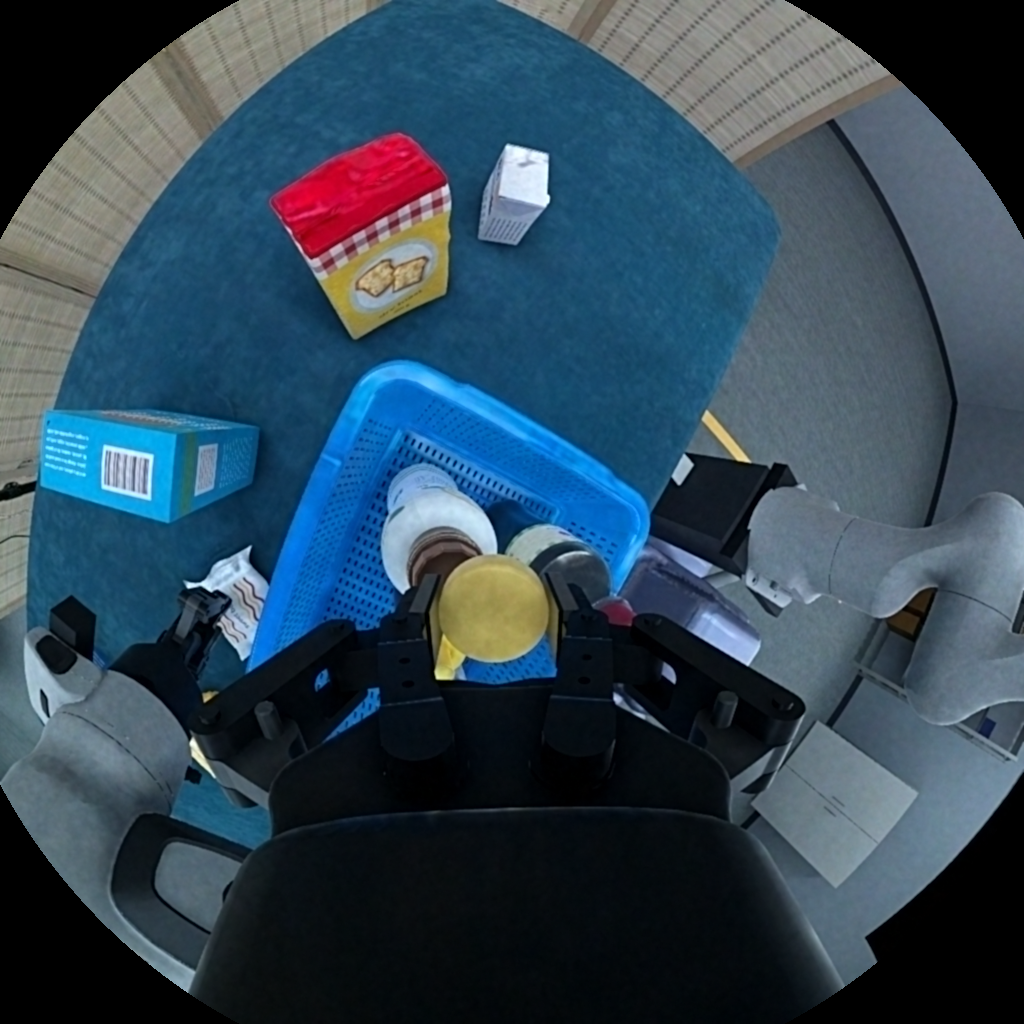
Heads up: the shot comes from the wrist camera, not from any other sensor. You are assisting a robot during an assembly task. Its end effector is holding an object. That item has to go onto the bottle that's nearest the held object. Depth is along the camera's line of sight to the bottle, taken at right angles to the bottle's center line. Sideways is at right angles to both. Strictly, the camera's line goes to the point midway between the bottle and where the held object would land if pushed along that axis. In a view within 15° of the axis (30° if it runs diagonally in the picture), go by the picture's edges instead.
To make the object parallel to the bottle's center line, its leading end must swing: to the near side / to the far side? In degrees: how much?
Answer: near side, 5°
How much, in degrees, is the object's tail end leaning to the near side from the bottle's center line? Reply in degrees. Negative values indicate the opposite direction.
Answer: 5
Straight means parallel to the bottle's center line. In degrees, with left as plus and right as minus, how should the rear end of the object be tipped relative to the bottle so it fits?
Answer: -12°
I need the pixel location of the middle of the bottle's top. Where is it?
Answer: [451, 584]
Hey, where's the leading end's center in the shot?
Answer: [493, 601]
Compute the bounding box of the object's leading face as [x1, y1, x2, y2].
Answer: [442, 553, 544, 645]
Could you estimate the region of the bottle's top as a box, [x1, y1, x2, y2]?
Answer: [413, 548, 488, 618]
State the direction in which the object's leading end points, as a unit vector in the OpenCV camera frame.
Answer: [-0.04, -0.21, 0.98]
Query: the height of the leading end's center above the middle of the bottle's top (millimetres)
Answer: 26.9 mm
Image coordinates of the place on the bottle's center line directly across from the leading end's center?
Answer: [461, 611]
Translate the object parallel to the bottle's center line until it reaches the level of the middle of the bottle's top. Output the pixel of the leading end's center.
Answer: [479, 576]
